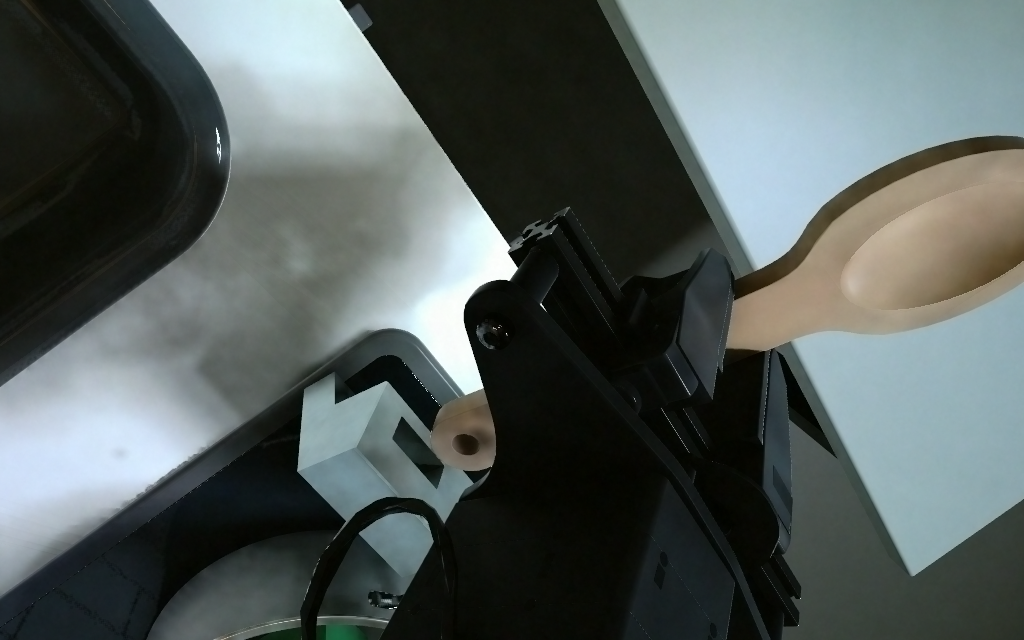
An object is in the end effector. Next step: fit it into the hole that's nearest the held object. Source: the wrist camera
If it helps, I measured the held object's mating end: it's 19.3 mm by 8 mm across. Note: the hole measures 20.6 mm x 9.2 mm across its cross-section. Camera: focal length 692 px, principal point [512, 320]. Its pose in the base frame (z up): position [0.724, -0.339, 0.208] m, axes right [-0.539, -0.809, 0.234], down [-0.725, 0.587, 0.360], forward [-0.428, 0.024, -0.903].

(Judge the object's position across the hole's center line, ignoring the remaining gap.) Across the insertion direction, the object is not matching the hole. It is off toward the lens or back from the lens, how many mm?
Back from the lens, 2 mm.
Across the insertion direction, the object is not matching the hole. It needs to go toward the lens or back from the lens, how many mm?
Toward the lens, 2 mm.
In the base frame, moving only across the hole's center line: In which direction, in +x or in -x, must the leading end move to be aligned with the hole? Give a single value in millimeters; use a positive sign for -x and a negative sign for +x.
-2
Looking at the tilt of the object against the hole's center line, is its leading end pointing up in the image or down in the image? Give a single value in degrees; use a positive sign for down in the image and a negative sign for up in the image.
1
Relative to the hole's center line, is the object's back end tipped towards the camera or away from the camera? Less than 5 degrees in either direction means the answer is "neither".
neither
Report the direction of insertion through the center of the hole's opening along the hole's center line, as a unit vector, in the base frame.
[0.00, 0.91, -0.41]
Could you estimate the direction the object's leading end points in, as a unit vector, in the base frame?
[-0.01, 0.92, -0.40]
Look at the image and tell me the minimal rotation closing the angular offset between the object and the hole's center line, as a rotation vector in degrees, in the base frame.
[-1, 0, 0]
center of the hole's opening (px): [419, 452]
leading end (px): [440, 446]
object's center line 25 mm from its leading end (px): [516, 414]
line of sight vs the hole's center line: 56 degrees
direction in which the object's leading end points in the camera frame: [-0.83, 0.40, 0.39]
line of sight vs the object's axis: 58 degrees
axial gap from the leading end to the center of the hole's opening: 6 mm
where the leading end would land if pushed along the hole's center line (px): [424, 452]
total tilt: 1 degree
